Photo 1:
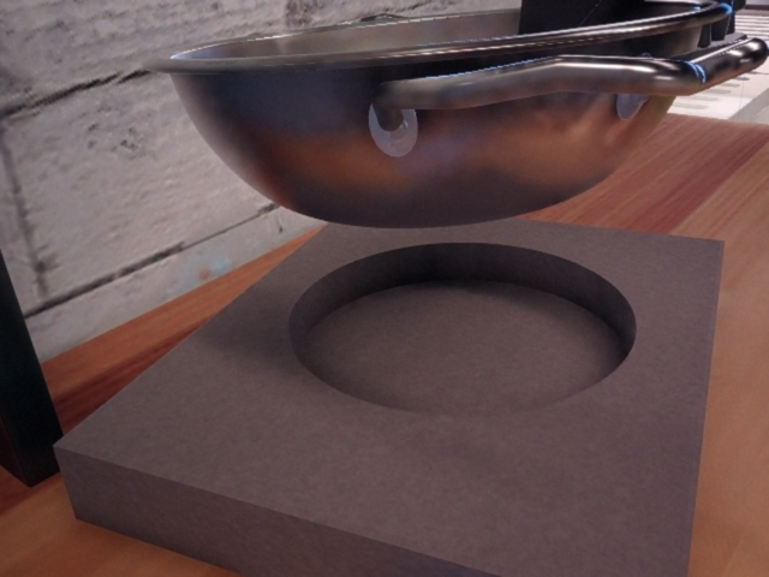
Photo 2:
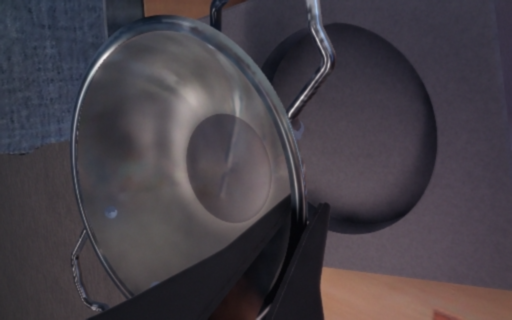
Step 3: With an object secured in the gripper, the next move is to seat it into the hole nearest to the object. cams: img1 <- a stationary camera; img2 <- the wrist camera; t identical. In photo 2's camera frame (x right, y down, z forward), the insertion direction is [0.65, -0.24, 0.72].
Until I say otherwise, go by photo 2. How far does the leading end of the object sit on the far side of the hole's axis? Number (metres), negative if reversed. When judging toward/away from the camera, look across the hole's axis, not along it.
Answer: 0.0200
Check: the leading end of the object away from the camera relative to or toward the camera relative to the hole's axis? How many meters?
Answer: away, 0.0200 m
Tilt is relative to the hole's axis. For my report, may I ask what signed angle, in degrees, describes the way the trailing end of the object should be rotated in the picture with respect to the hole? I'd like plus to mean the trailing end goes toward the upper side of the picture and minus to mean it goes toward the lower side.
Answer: -3.0°
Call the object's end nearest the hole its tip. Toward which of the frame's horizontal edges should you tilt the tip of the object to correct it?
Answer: Toward the top edge
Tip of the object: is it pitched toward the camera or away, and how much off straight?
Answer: Away, 5.4°
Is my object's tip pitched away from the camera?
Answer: Yes.
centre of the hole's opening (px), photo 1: (458, 311)
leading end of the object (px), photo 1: (437, 193)
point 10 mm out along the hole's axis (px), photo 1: (457, 273)
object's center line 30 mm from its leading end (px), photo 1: (426, 26)
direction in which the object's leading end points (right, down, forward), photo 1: [0.09, 0.93, 0.36]
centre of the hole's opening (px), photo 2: (330, 133)
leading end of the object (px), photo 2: (227, 167)
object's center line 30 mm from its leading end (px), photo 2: (162, 186)
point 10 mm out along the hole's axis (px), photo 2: (315, 138)
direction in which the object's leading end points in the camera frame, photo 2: [0.60, -0.17, 0.78]
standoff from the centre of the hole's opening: 0.0365 m
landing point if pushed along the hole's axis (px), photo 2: (290, 144)
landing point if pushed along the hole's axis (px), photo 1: (441, 357)
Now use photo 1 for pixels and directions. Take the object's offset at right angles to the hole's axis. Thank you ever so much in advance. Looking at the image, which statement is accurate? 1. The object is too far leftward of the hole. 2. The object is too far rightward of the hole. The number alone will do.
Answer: 1
